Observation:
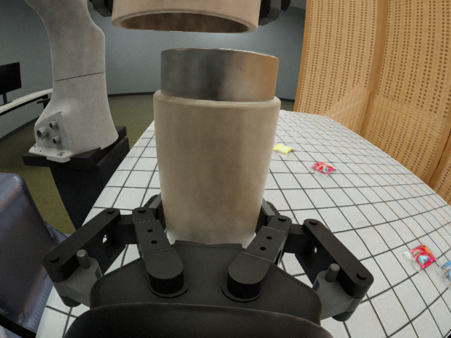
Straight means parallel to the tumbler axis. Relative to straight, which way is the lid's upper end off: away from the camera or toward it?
Its upper end is off toward the camera.

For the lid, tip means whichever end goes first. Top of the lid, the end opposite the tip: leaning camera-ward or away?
Camera-ward

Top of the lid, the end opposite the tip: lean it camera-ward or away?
Away

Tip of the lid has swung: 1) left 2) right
1

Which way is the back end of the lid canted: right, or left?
It's canted right.

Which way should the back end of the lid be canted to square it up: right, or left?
It should be canted left.

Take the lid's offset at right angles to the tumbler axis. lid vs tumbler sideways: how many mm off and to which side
17.5 mm, left

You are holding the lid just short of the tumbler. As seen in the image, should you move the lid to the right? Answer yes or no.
Yes

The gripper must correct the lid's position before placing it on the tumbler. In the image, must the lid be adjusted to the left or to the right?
To the right
